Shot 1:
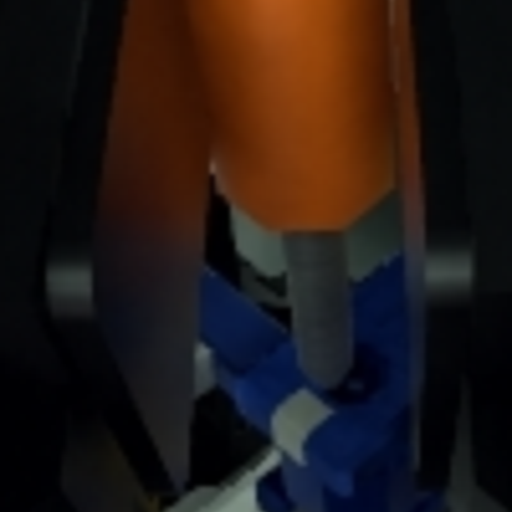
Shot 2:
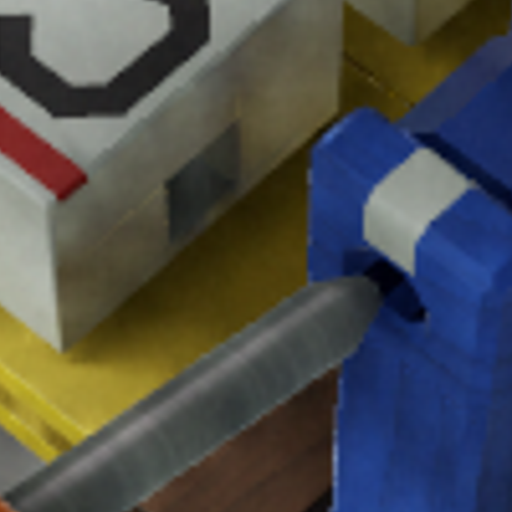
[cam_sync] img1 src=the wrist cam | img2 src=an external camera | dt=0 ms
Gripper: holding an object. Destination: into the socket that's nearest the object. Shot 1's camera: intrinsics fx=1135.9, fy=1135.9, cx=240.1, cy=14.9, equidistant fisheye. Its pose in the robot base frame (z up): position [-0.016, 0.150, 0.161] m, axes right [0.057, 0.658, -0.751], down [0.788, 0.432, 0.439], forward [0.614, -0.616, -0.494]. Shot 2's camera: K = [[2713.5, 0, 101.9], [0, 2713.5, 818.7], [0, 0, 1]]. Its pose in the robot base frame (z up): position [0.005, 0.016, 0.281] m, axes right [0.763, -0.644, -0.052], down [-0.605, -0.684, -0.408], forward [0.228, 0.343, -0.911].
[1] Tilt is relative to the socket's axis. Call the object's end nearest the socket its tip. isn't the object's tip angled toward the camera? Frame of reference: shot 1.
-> no
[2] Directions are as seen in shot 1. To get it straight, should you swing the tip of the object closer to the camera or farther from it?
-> closer
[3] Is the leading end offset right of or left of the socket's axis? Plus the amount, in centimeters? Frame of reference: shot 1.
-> 0.3 cm left
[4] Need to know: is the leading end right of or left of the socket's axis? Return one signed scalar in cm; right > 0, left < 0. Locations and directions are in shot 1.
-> -0.3
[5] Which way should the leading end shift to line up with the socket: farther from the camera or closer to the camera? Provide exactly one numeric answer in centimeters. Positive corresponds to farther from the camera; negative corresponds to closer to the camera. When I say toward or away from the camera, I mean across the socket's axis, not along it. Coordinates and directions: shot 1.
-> 0.2
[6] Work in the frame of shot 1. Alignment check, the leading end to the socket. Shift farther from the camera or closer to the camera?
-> farther
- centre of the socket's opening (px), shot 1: (350, 374)
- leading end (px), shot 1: (327, 377)
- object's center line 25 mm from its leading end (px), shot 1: (314, 241)
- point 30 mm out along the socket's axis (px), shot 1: (337, 182)
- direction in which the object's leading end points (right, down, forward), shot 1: [0.11, 0.75, 0.65]
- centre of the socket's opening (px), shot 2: (385, 295)
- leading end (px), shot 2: (371, 290)
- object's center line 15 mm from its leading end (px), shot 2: (218, 396)
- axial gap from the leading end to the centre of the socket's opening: 0.2 cm
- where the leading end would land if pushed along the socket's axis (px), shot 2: (390, 273)
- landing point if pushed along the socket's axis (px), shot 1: (328, 388)
